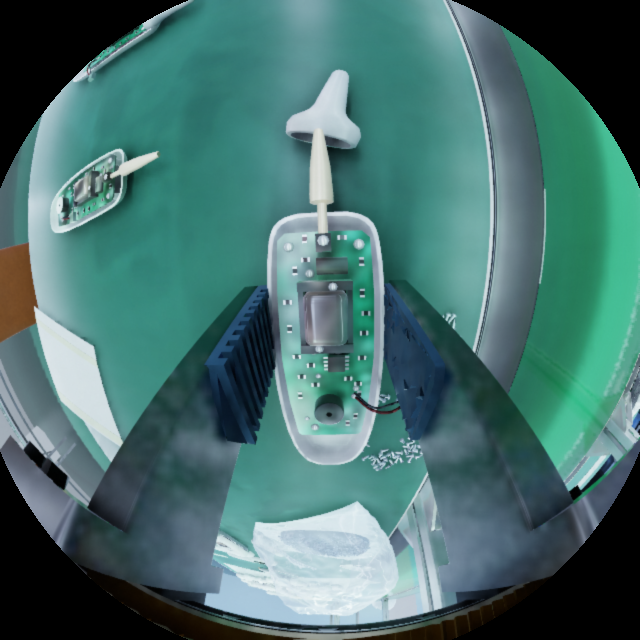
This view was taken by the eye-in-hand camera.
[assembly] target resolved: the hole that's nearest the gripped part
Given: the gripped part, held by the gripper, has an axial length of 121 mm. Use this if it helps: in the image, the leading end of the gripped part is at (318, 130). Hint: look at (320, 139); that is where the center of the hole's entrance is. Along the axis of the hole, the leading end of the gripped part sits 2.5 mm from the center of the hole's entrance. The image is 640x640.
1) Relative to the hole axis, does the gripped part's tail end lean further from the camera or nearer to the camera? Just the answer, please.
Nearer
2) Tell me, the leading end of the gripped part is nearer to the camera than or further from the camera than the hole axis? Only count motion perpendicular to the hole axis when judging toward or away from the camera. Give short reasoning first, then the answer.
Leading end at (318, 130), hole at (320, 139)
Gap along the axis ≈ 2.5 mm
Pushed straight in, it lands at (320, 124)
Its miss has a component of 15.1 px nearer to the camera
Scale that way ≈ 1.11 px/mm
Offset = 15.1 / 1.11 = 13.6 mm
=> Nearer
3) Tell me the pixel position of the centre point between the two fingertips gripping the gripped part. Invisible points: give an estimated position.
(326, 316)
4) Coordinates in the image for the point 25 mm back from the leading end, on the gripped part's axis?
(321, 203)
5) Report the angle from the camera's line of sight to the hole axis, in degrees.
68°
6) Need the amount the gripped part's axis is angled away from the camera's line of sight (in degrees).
58°
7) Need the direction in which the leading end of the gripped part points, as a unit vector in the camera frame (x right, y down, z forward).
[-0.04, -0.97, -0.23]
